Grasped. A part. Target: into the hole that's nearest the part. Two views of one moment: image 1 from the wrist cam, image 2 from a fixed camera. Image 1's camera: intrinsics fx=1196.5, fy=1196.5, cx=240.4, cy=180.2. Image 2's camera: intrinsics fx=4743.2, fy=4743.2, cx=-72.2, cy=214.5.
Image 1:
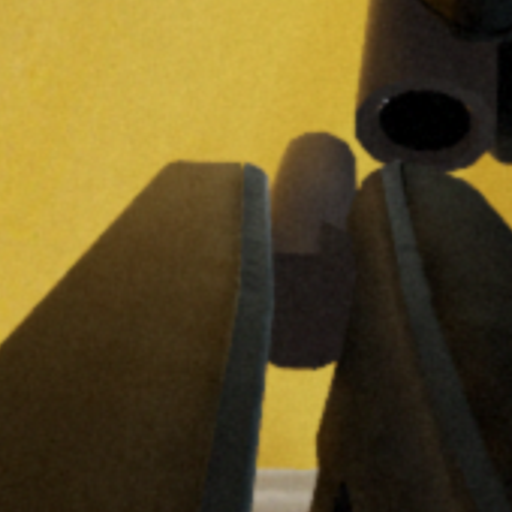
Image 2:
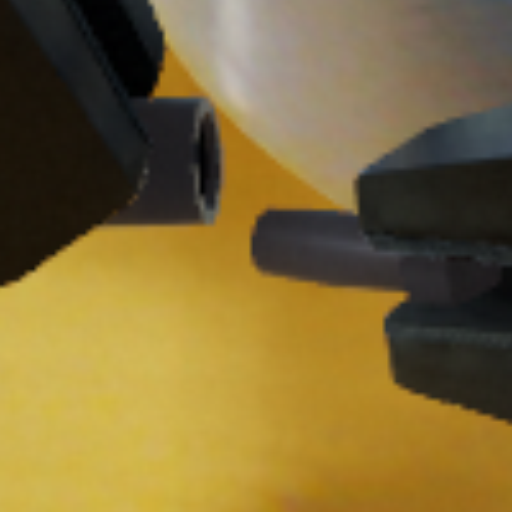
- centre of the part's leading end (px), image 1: [318, 166]
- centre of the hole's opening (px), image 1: [423, 128]
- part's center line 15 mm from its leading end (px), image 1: [299, 301]
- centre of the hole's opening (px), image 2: [208, 161]
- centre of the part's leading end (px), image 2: [270, 241]
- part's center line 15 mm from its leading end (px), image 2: [461, 262]
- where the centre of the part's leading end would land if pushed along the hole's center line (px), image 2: [218, 243]
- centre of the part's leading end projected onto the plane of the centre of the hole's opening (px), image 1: [324, 123]
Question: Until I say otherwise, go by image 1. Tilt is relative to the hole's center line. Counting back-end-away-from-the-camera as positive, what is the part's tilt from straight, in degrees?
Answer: -23 degrees
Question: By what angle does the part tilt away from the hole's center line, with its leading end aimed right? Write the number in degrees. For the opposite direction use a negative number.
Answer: -1
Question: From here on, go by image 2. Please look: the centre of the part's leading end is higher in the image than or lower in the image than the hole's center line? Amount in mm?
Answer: lower, 5 mm
